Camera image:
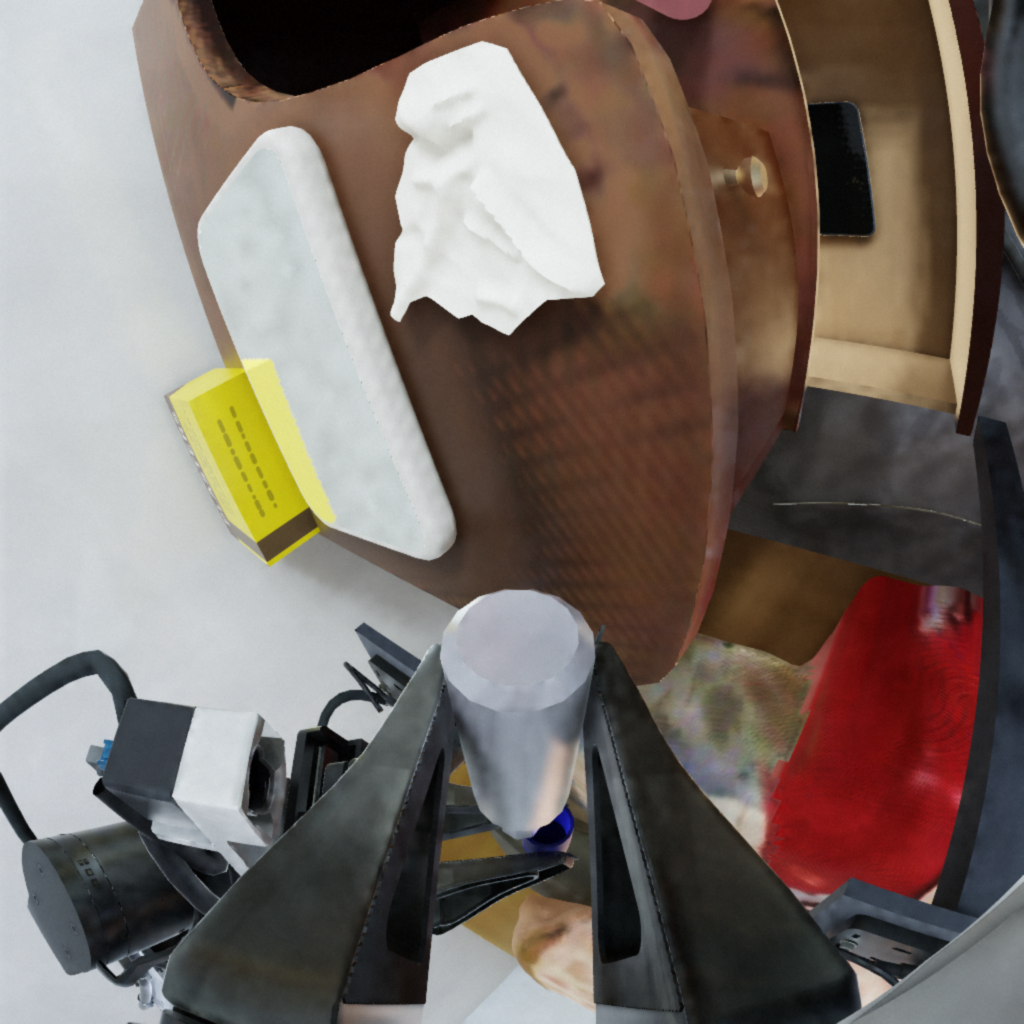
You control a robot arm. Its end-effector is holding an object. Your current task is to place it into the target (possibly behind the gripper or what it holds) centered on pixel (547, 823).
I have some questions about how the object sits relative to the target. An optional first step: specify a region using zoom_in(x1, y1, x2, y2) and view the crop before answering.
zoom_in(390, 690, 580, 880)
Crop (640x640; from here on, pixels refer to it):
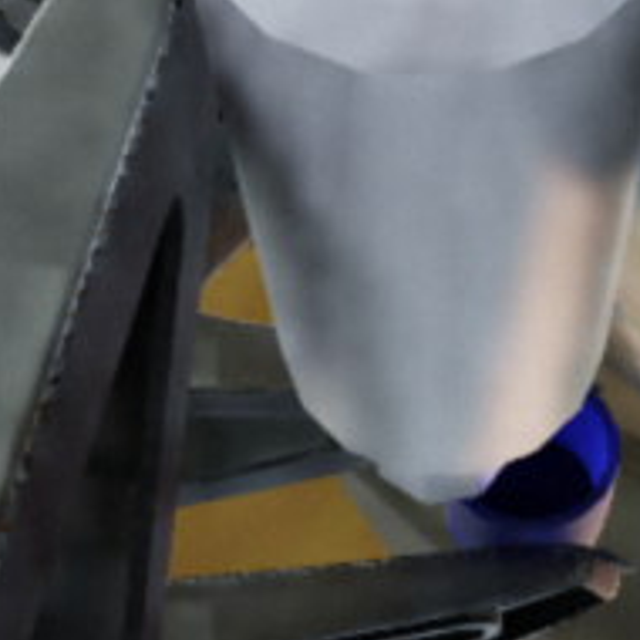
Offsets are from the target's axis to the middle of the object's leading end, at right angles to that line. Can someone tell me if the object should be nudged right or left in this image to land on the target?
It should be nudged right.
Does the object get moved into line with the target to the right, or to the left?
right
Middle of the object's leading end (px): (440, 439)
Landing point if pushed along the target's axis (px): (441, 455)
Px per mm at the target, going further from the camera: 9.2
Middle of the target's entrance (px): (530, 449)
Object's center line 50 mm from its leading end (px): (434, 245)
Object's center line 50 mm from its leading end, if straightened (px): (432, 242)
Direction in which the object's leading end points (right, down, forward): [0.02, 0.77, 0.63]
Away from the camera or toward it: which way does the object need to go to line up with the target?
away
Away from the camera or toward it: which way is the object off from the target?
toward
